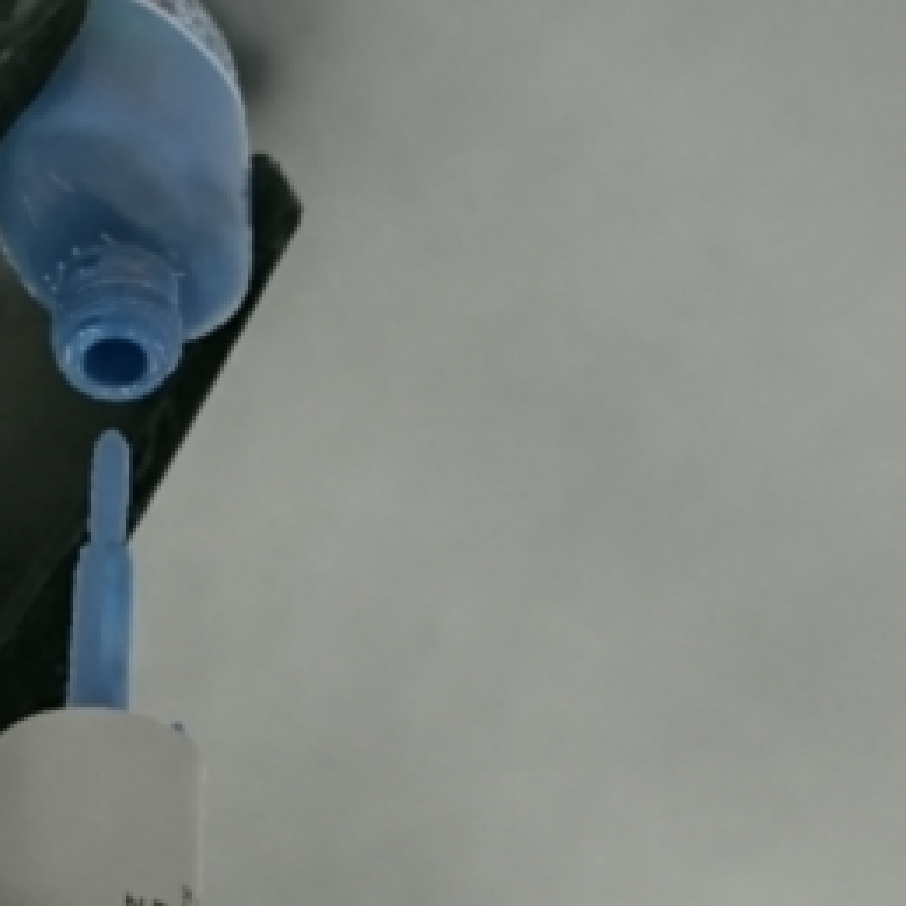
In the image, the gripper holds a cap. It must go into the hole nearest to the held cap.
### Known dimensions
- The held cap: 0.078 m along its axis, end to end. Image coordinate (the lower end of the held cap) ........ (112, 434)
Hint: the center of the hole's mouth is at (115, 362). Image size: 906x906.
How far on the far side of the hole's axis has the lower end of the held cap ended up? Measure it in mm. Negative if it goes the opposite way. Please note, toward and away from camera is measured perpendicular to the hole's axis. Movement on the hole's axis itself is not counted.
-7.0
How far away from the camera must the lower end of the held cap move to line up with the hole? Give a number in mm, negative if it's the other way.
7.0
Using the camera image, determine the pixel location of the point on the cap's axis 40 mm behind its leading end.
(92, 832)
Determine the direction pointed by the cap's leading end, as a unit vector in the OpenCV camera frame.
[0.02, -0.77, 0.63]
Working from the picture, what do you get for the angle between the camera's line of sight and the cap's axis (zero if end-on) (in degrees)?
48°
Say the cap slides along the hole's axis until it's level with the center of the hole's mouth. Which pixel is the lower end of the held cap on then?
(115, 309)
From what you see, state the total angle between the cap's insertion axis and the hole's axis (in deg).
1°
